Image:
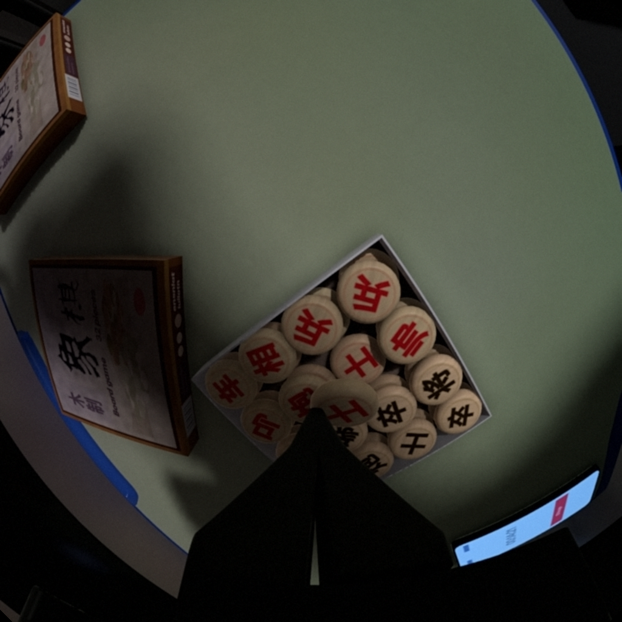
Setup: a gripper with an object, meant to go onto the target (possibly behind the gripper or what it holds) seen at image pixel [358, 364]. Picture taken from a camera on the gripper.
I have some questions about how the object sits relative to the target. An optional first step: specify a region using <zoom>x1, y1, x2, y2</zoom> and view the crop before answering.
<zoom>260, 300, 410, 450</zoom>
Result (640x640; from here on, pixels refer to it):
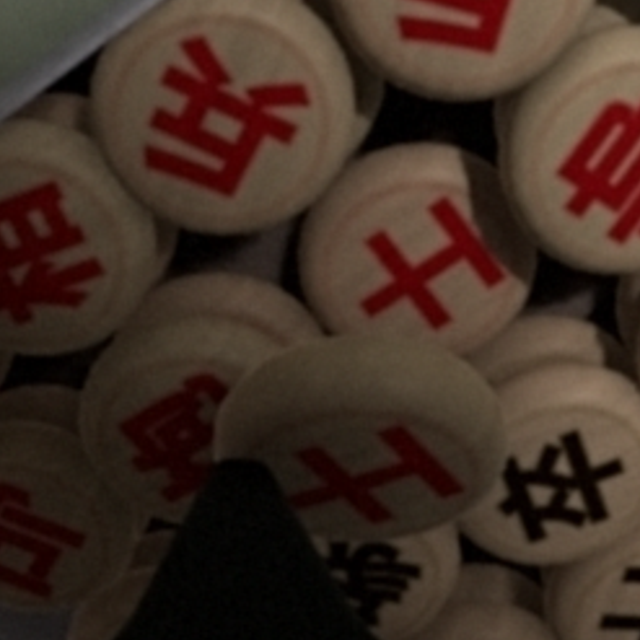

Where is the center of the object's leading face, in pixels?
[361, 410]

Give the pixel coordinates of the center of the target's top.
[420, 273]

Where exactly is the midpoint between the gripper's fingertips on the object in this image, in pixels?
[238, 508]

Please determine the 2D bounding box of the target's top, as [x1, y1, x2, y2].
[307, 168, 532, 370]

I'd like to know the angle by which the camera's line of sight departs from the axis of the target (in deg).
27°

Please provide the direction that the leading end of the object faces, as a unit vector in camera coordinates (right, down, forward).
[0.09, -0.61, 0.79]

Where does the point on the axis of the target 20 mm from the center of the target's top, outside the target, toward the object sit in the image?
[434, 366]

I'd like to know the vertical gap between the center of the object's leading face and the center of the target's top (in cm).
2.39 cm

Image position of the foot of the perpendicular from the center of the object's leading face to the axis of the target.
[438, 387]

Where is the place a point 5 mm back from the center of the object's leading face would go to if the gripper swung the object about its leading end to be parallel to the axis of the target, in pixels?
[363, 439]

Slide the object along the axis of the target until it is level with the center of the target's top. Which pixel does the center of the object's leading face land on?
[356, 293]

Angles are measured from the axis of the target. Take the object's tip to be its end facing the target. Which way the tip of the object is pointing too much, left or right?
It points too much to the right.

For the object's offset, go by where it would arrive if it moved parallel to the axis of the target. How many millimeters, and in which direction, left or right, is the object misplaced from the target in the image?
7.3 mm, left

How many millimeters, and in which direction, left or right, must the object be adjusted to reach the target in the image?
7.3 mm, right

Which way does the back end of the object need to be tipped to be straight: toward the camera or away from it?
The back end needs to be tipped toward the camera.

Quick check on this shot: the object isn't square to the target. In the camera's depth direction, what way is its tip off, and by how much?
Toward the camera, 21°

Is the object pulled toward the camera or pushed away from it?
pushed

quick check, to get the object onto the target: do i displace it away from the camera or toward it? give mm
toward the camera, 1.6 mm
